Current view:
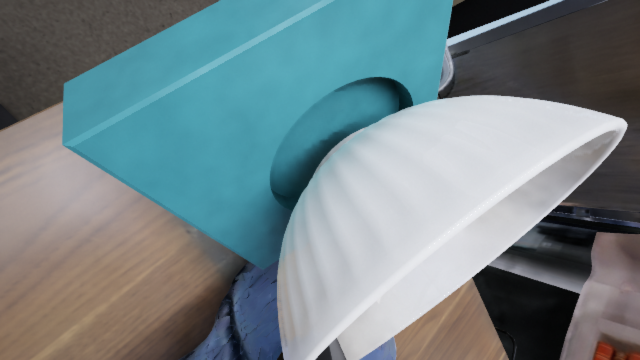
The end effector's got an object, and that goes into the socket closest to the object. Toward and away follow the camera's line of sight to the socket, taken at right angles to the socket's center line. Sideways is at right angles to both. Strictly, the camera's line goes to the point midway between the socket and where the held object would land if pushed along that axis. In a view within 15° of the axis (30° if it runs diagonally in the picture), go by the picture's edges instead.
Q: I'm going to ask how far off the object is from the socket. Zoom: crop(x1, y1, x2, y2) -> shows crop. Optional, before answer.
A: crop(160, 0, 490, 330)
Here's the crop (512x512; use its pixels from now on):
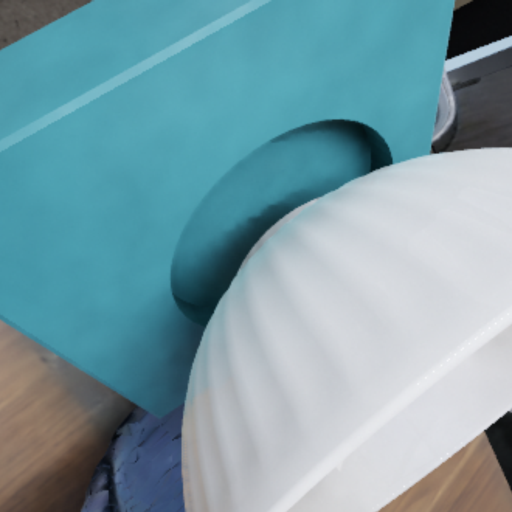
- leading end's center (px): (305, 265)
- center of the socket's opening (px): (290, 241)
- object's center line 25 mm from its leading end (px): (353, 318)
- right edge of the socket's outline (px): (391, 153)
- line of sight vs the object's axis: 59°
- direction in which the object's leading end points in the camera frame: [-0.50, -0.66, 0.56]
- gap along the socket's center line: 2.0 mm
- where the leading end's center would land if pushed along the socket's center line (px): (302, 261)

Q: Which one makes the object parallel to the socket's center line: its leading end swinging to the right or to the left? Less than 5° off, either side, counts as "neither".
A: neither

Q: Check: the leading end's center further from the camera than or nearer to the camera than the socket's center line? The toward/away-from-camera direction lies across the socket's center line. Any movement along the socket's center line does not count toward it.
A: further

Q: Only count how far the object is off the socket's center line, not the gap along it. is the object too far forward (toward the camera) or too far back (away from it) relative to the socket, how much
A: too far back, 13.7 mm
